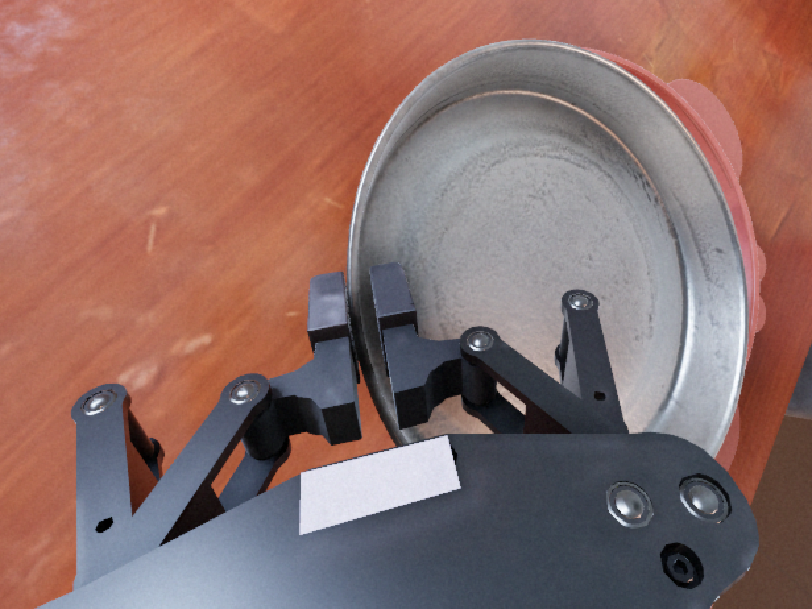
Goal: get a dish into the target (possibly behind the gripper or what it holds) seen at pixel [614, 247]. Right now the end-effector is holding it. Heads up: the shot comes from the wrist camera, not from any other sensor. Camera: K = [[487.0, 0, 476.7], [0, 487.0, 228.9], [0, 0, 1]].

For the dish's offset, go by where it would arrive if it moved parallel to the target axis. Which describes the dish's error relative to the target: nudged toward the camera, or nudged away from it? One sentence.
It's nudged toward the camera.
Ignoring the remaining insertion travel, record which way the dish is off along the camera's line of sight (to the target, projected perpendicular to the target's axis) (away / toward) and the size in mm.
Toward, 34.4 mm
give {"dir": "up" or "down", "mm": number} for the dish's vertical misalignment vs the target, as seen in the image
{"dir": "down", "mm": 7.3}
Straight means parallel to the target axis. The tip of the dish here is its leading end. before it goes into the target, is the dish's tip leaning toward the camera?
yes
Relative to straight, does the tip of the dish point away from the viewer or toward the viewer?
toward
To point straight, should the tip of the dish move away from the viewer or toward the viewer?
away
